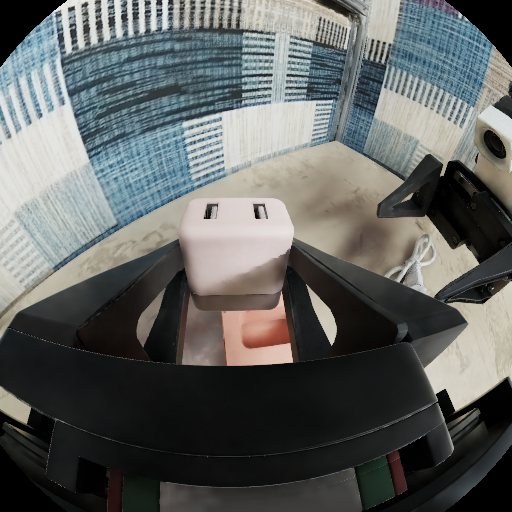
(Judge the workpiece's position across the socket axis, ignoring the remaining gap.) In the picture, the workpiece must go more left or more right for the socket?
More right
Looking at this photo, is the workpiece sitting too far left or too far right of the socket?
It's sitting too far left.
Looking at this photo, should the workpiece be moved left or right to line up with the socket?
It should be moved right.
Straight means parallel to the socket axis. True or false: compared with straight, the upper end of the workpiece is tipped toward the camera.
False
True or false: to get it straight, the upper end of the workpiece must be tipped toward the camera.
True
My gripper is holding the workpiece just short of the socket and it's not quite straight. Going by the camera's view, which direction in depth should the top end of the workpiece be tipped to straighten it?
Toward the camera
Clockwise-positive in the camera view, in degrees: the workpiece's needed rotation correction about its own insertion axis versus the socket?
-4°
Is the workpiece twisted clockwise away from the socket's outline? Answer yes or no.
Yes
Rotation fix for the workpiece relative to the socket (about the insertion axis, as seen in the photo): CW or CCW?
CCW
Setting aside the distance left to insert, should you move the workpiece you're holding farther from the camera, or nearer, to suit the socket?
Farther
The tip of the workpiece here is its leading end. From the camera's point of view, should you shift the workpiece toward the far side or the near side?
The far side
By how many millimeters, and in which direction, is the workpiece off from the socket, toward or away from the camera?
5.4 mm toward the camera
